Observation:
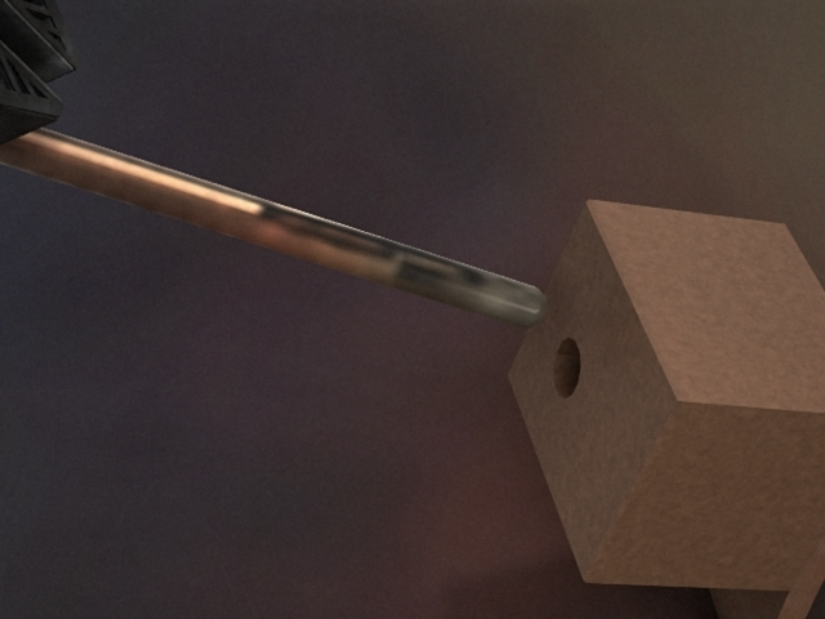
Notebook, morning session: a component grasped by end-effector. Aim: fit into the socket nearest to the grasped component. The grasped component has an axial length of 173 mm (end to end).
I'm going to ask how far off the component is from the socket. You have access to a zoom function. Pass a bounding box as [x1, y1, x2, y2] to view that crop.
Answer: [370, 90, 690, 410]
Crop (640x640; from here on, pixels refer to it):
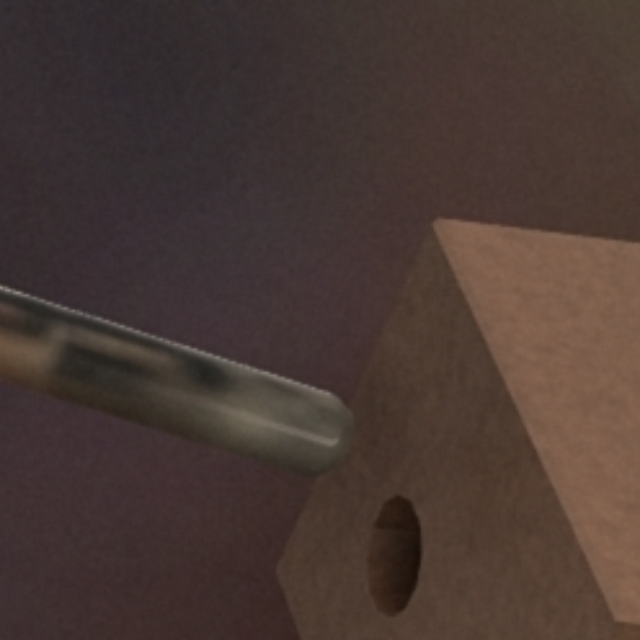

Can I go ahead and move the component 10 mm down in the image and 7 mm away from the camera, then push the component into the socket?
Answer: Not yet. Swing the component's rear end 12° down in the image and 6° towards the camera, pivoting on its leading end. Then make that move, and push it straight in.

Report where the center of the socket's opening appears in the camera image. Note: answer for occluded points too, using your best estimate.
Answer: [394, 555]

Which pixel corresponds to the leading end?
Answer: [341, 442]

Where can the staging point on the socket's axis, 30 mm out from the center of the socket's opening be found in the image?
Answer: [82, 528]

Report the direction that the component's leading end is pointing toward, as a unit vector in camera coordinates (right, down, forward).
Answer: [0.93, 0.29, 0.25]

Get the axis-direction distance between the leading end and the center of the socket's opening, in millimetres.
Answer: 9

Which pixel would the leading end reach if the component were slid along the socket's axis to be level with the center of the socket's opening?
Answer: [436, 452]

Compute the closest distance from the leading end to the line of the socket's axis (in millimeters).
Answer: 12
